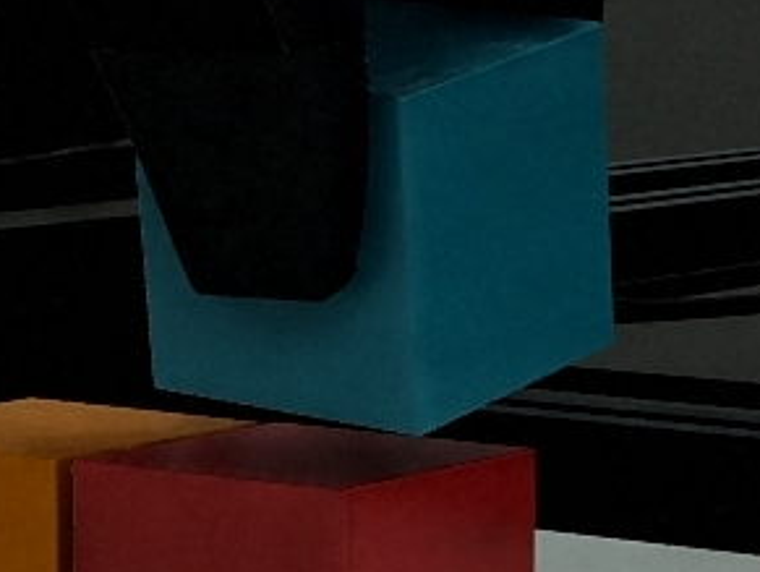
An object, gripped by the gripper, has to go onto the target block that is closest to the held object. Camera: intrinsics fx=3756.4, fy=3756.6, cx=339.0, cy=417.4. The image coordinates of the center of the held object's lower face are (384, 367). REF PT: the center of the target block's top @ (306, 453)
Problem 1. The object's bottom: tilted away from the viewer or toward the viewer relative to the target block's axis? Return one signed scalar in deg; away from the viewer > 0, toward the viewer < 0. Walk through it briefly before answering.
If it were straight, the object would be seen about 83° from end-on
It's seen about 73° from end-on
Its upper end leans 83 - 73 = 10° toward the viewer, so its bottom points away from the viewer
=> 10

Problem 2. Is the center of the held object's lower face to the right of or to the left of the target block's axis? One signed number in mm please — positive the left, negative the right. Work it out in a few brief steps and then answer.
Bottom at (384, 367), target block at (306, 453)
Gap along the axis ≈ 10.1 mm
Pushed straight on, it lands at (385, 450)
Its miss has a component of 78.6 px to the right
Scale that way ≈ 8.32 px/mm
Offset = 78.6 / 8.32 = 9.4 mm
=> -9.4

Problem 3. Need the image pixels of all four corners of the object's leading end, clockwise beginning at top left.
(149, 390), (353, 304), (616, 344), (420, 438)

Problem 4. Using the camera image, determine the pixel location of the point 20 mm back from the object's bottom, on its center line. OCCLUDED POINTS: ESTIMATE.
(375, 206)

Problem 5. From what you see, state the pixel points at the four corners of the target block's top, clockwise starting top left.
(67, 458), (276, 420), (540, 447), (340, 490)

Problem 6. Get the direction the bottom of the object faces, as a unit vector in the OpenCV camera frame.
[0.06, 0.95, 0.30]

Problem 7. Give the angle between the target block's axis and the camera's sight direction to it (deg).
82

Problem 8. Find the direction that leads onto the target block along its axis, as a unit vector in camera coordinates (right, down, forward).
[0.00, 0.99, 0.14]

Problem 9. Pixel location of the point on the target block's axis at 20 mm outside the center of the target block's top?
(305, 287)

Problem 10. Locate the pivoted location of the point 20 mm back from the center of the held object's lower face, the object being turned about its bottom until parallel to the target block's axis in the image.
(384, 201)

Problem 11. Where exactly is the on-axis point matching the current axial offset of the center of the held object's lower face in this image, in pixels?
(306, 369)
